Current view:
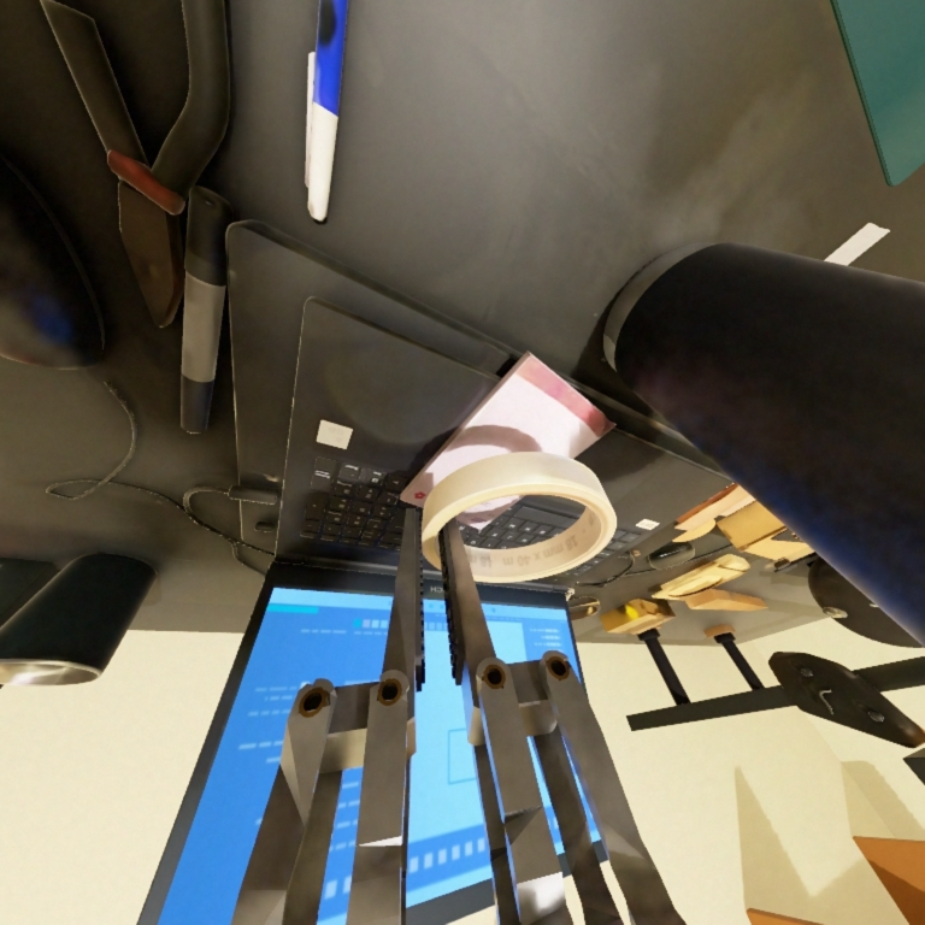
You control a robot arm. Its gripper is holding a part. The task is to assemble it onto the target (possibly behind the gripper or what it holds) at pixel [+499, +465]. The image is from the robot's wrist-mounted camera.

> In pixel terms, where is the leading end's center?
(509, 513)
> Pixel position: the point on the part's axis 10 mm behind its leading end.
(512, 528)
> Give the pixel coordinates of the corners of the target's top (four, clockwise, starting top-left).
(531, 352), (617, 425), (481, 530), (397, 500)
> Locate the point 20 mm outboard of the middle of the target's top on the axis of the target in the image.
(505, 486)
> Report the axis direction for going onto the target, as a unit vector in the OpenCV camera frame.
[-0.11, -0.69, 0.72]
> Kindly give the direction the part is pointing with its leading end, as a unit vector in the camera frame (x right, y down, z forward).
[-0.02, -0.69, 0.72]
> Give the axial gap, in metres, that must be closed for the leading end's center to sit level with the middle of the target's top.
0.0495 m
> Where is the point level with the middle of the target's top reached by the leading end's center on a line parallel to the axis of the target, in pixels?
(493, 454)
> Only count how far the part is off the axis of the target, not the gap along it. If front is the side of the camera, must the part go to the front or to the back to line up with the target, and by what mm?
To the back, 12.5 mm.
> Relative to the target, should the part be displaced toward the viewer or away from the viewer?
Away from the viewer
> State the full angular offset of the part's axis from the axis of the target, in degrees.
5
